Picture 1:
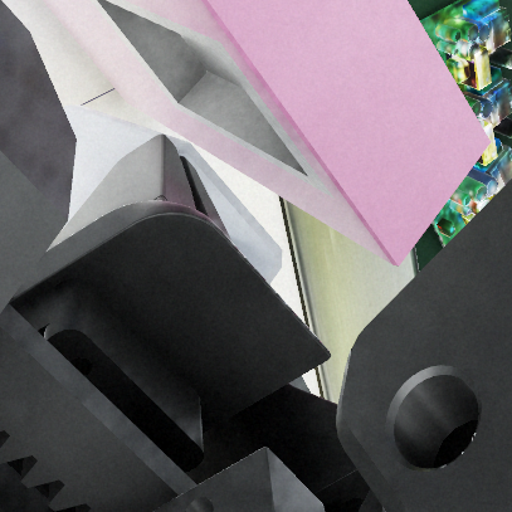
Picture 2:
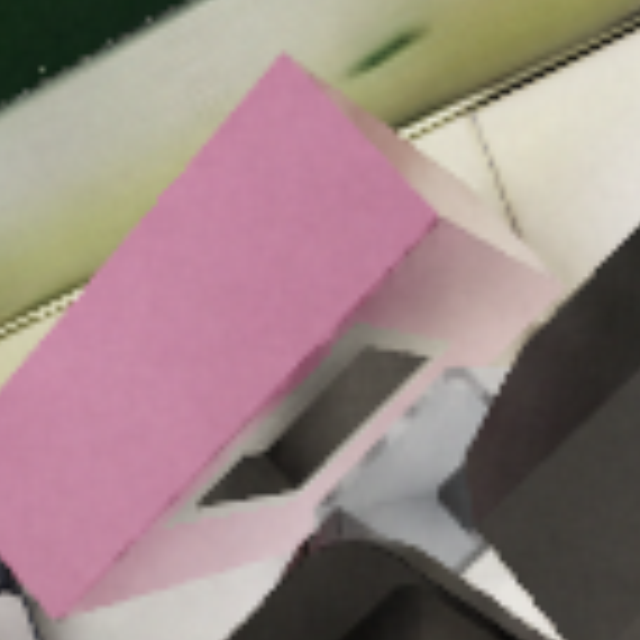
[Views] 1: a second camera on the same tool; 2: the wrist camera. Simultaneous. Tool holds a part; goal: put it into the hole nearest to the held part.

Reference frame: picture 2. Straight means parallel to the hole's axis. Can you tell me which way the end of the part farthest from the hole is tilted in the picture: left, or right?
Left
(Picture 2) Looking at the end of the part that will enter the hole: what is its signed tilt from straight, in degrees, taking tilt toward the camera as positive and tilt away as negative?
-5°
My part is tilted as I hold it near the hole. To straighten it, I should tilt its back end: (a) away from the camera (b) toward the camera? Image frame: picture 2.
a
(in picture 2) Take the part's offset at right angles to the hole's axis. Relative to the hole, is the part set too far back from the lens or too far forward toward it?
Too far forward toward the lens, 0.7 mm.
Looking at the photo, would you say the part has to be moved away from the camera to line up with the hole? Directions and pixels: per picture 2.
Yes
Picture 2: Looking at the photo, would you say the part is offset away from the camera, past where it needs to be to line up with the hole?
No
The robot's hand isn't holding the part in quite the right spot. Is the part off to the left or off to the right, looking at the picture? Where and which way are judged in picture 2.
It's off to the right.
